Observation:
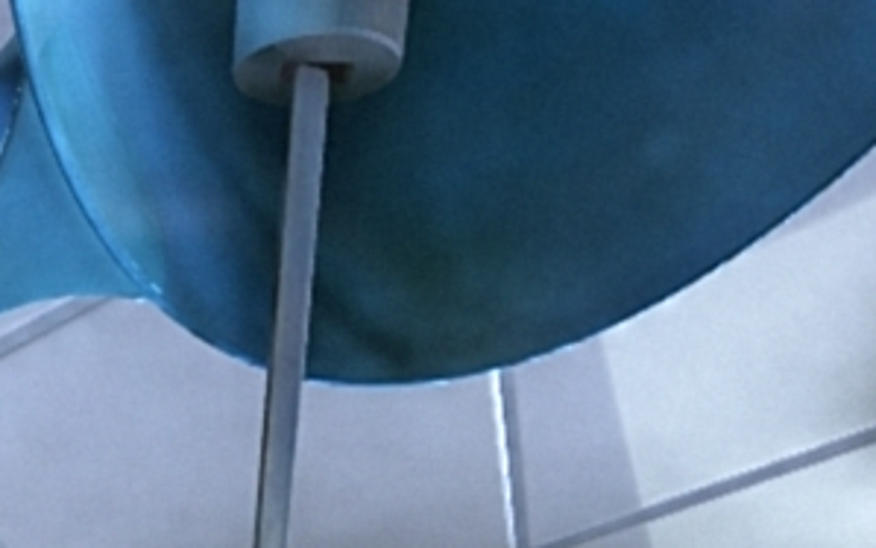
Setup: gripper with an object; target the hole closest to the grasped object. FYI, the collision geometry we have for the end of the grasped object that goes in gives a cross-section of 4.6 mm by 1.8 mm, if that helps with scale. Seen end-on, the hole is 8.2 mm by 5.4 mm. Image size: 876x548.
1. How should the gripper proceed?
Turn the object 21° anticlockwise, as seen from its back end. Move the object 0.0041 m further from the camera. Then guide it straight in.
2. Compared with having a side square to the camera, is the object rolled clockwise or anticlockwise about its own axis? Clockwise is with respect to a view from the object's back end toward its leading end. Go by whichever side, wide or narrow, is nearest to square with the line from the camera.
Clockwise
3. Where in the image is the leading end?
(309, 69)
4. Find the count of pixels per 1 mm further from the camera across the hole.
3.9
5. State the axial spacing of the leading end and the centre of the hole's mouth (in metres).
0.0012 m
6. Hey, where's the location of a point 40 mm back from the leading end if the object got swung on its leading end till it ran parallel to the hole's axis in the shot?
(275, 463)
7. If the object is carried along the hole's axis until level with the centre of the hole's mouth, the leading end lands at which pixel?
(311, 57)
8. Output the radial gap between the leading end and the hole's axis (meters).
0.0041 m
